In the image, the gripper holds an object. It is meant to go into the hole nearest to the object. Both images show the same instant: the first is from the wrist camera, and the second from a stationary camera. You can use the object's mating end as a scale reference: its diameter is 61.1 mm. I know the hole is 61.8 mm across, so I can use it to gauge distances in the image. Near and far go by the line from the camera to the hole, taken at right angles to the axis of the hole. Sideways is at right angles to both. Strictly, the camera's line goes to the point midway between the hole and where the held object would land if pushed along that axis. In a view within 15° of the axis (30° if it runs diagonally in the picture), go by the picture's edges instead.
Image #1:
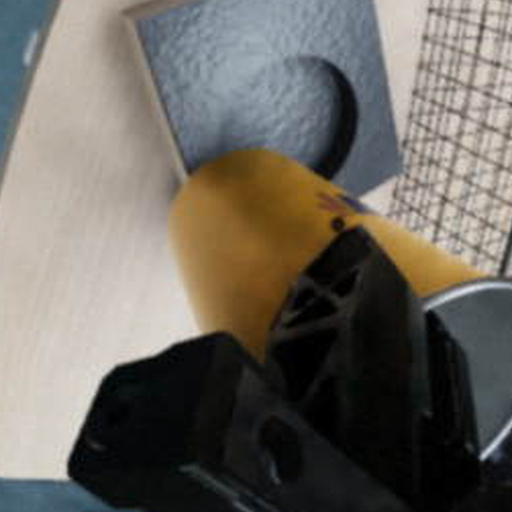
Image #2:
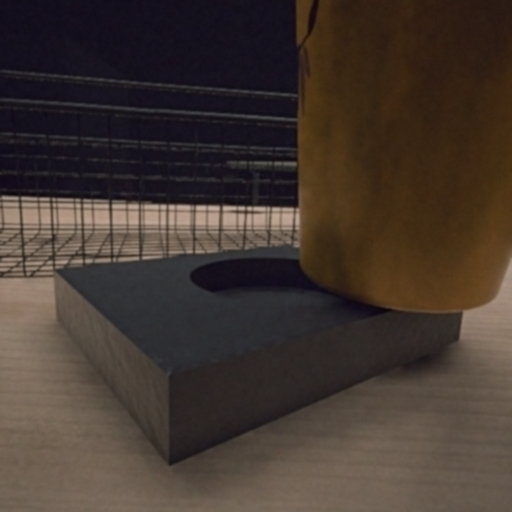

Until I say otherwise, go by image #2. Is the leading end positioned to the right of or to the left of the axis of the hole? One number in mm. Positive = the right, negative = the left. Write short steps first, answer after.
Leading end at (391, 277), hole at (279, 276)
Gap along the axis ≈ 3.8 mm
Pushed straight in, it lands at (390, 289)
Its miss has a component of 111.7 px to the right
Scale that way ≈ 3.04 px/mm
Offset = 111.7 / 3.04 = 36.7 mm
Final answer: 36.7
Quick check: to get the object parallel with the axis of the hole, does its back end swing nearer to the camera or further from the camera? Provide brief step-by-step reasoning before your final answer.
Leading end at (391, 277)
50 mm back along its center line: (417, 112)
If it were straight, that would be at (409, 113)
The difference has a component of 2.9 px nearer to the camera
At about 0.76 px/mm, that's 2.9 / 0.76 = 3.8 mm
Its back end leans asin(3.8 / 50) = 4° that way, so its leading end points further from the camera
Final answer: Further
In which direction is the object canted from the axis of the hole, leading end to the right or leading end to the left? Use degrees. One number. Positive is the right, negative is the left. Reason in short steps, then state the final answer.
Leading end at (391, 277)
50 mm back along its center line: (417, 112)
If it were straight, that would be at (409, 113)
The difference has a component of 6.0 px to the right
At about 3.62 px/mm, that's 6.0 / 3.62 = 1.7 mm
Its back end leans asin(1.7 / 50) = 2° that way, so its leading end points to the left
Final answer: -2
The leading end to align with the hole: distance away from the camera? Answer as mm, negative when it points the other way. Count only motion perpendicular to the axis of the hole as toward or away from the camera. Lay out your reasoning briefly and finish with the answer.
Image #2: leading end at (391, 277), hole at (279, 276)
Image #1: leading end at (241, 218), hole at (291, 134)
Let g be the gap along the axis, d the offset away from image #2's camera, and s the offset to the right in image #2
s ≈ 36.7 mm
In image #2 it looks 1.4 mm out along the axis: 0.97 g + 0.24 d - 0.03 s = 1.4
In image #1 it looks 2.7 mm out along the axis: 0.62 g + 0.78 d + 0.1 s = 2.7
Solving: g = 3.6 mm, d = -4.1 mm
Final answer: 4.1
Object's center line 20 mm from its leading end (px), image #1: (263, 245)
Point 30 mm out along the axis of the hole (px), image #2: (283, 188)
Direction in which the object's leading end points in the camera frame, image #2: [-0.05, 0.96, 0.28]
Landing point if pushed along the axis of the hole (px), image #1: (237, 213)
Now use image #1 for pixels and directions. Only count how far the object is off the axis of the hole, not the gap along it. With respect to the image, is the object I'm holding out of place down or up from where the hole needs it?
down
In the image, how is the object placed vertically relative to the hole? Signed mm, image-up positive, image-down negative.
-36.6 mm
